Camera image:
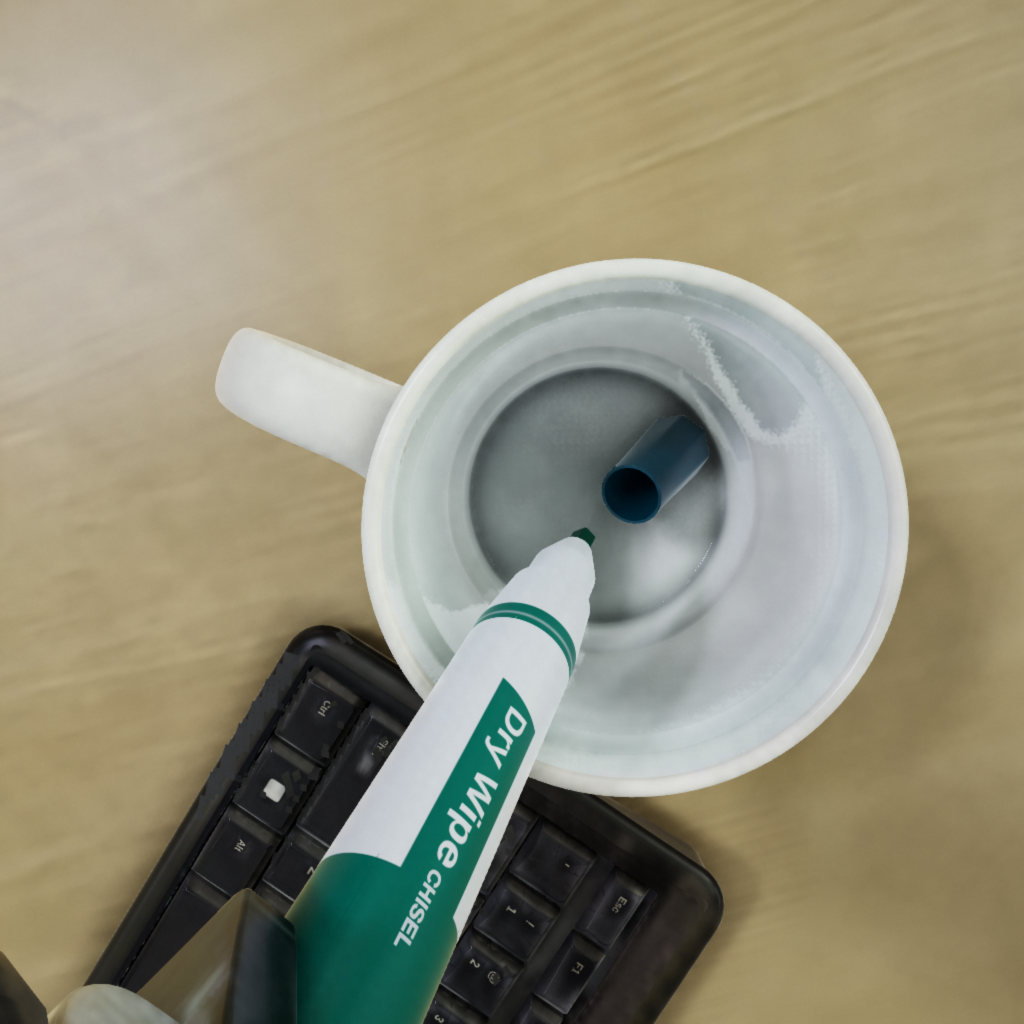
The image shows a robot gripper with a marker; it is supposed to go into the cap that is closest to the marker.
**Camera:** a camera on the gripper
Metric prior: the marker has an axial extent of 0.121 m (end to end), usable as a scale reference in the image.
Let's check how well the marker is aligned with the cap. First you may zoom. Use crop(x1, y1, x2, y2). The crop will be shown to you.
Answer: crop(460, 410, 670, 620)
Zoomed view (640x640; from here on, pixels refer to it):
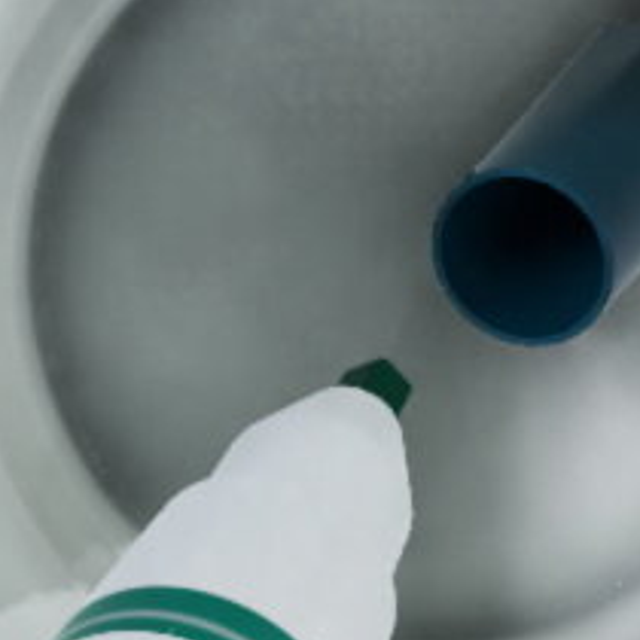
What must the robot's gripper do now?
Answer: Tilt the marker's back end 7° left and 5° toward the top of the picture, pivoting on its leading end. Move the marker 3 mm toward the bottom of the picture. Then guide it straight in.
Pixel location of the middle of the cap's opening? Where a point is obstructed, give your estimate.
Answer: (521, 258)
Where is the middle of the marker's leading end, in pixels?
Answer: (374, 376)
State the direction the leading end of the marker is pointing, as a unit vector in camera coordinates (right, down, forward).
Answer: [0.34, -0.48, 0.81]
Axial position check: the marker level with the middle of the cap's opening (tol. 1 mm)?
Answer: no
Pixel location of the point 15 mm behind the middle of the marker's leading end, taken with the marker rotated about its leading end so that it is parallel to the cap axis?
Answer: (278, 474)
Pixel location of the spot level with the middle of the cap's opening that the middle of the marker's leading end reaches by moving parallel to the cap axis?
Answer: (526, 221)
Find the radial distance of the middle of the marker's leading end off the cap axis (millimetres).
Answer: 3
